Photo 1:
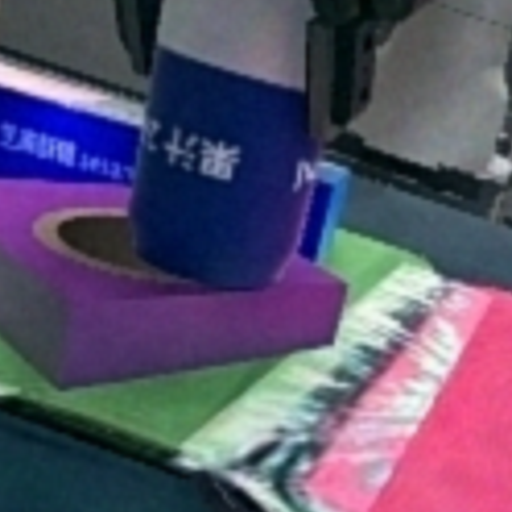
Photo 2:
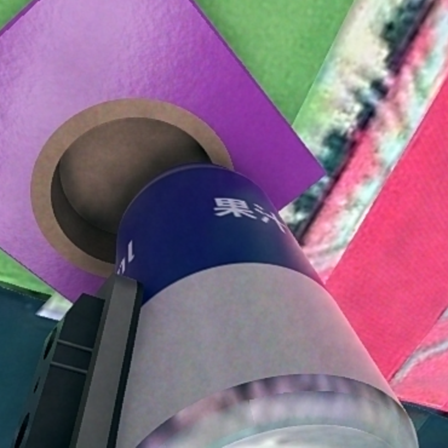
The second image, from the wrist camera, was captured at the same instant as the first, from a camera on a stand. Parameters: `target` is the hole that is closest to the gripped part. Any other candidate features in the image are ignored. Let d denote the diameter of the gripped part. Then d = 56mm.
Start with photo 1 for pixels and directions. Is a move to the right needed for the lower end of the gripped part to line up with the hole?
No
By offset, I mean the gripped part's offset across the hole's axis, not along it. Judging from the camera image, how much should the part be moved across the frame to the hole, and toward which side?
19.8 mm toward the left
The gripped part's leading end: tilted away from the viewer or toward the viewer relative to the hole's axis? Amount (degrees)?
0°
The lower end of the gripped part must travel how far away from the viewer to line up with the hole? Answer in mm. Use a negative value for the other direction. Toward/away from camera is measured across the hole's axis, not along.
+12.7
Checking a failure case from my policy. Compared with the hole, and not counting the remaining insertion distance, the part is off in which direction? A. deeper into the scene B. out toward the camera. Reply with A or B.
B
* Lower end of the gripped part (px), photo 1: x=210, y=260
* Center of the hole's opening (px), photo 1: x=151, y=243
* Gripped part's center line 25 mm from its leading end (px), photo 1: x=224, y=190
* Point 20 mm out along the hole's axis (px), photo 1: x=160, y=188
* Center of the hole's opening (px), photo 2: x=137, y=196
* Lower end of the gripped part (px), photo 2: x=195, y=223
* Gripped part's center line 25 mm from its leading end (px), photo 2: x=205, y=263
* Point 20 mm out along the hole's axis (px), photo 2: x=137, y=225
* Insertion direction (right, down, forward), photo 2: [-0.16, -0.37, 0.91]
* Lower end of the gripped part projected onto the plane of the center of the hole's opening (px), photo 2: x=194, y=220
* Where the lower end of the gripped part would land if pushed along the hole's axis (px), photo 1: x=208, y=266
